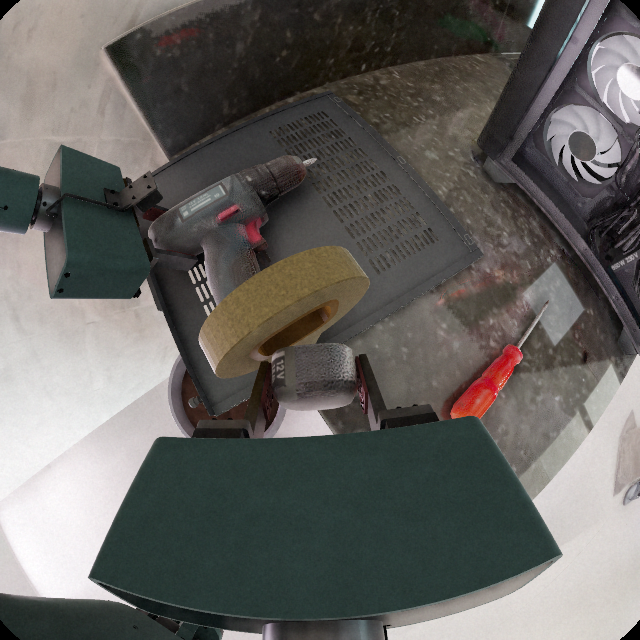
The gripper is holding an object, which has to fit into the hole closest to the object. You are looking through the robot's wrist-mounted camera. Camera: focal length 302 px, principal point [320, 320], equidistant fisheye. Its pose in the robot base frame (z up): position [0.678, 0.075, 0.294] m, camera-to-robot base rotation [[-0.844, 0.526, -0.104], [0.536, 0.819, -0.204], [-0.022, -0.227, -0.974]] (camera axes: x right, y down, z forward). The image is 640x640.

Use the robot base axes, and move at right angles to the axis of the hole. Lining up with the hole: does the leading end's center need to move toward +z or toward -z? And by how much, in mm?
Hard to tell from this view: somewhere between 9 mm -z and 5 mm +z. I'd look again from closer, or from another side.
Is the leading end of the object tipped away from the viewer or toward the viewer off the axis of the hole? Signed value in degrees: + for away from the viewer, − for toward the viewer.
19.4
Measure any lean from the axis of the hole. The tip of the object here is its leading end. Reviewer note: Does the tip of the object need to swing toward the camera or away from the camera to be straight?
The tip needs to swing 19.4° toward the camera.
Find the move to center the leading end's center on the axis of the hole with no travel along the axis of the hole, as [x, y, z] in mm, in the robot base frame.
[0.3, 0.0, 0.0]
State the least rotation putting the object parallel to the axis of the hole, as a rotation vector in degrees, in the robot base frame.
[-18, 0, 27]
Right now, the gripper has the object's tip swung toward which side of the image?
Right
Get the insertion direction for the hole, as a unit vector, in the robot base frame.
[0.00, -1.00, 0.00]
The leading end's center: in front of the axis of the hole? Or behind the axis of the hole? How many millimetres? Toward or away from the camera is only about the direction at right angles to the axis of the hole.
Can't tell exactly from this view: somewhere between 10 mm in front and 4 mm behind. A closer look or another angle would help.
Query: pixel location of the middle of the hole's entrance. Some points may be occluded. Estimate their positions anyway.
[296, 332]
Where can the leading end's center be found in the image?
[313, 359]
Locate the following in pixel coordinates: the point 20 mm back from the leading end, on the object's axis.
[315, 387]
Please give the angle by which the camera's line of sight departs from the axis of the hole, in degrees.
77.9 deg
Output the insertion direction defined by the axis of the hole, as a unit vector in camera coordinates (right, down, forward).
[-0.54, -0.82, 0.20]
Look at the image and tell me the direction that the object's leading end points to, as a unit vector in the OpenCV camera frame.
[-0.07, -0.86, 0.50]
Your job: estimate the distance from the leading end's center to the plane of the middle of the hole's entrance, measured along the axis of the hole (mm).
21 mm
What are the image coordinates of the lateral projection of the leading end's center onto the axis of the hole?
[312, 359]
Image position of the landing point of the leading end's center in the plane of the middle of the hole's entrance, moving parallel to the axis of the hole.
[296, 332]
